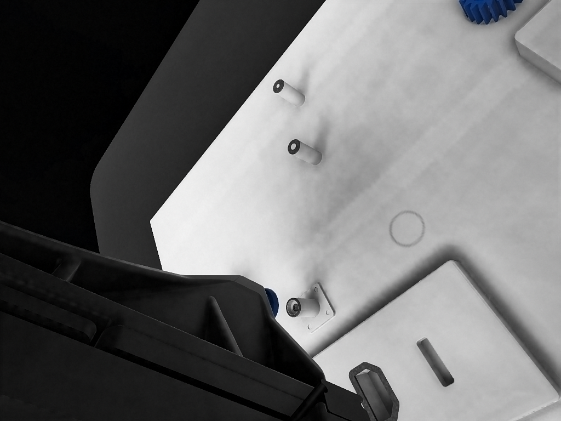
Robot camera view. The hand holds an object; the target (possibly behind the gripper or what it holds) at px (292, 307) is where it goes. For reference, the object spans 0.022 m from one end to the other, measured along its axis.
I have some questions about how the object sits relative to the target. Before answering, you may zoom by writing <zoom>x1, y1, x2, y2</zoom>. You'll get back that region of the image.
<zoom>250, 250, 350, 350</zoom>
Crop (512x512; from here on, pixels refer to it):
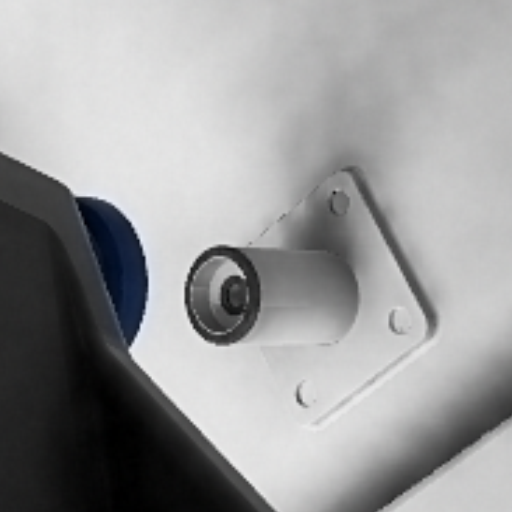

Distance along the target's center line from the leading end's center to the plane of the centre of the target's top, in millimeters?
11.9 mm

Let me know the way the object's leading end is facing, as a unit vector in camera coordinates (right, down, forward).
[0.66, 0.21, 0.72]

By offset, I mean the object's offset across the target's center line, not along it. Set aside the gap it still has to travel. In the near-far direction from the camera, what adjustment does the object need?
Move it nearer the camera.

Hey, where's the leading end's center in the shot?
(87, 286)

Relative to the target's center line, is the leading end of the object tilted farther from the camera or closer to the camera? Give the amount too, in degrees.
0°

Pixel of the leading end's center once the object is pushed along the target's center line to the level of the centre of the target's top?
(179, 288)

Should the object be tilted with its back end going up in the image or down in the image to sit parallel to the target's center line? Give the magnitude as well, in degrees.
Down, 1°

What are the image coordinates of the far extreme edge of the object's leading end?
(25, 285)

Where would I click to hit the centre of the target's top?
(218, 295)

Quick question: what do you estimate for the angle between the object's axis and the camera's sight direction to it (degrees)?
43°

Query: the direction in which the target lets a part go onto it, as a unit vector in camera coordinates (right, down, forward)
[0.66, 0.20, 0.73]

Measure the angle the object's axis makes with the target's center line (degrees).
1°
